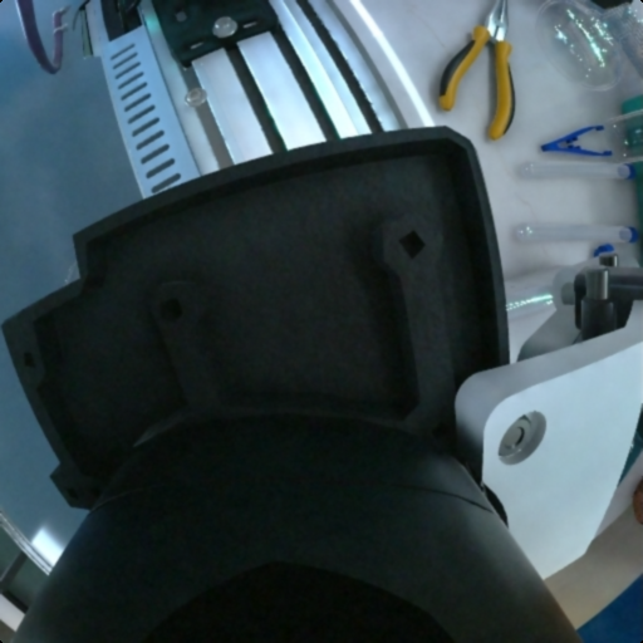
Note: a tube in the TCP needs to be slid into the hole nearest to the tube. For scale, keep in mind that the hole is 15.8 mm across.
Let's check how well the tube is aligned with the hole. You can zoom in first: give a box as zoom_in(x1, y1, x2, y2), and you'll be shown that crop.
zoom_in(510, 220, 640, 350)
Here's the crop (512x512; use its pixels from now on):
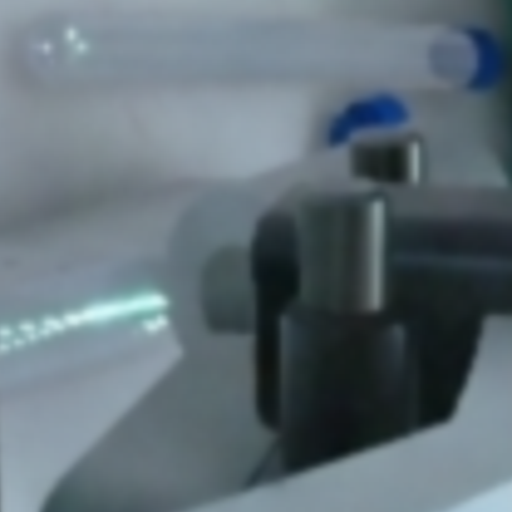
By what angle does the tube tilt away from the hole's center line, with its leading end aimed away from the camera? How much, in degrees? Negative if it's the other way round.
-5
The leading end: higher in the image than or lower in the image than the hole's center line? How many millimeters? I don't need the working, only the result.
Higher, 5.3 mm
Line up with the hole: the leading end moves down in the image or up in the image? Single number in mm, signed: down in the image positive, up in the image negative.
5.3
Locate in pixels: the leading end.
x=133, y=303
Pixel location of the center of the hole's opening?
x=242, y=305
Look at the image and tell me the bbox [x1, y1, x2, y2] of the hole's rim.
[199, 244, 286, 365]
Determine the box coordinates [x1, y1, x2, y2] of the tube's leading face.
[100, 246, 168, 359]
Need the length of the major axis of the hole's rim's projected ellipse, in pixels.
125 px
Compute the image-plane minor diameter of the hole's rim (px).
82 px
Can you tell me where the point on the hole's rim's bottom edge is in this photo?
x=261, y=365
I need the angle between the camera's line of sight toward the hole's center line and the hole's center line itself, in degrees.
43°
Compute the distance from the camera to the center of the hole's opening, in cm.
17.2 cm
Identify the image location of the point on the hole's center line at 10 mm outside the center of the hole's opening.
x=194, y=325
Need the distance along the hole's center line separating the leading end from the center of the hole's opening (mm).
19.8 mm
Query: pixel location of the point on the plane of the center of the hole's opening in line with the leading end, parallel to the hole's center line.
x=231, y=264
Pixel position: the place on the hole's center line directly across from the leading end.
x=144, y=346
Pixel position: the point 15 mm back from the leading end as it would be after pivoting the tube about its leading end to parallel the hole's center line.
x=46, y=335
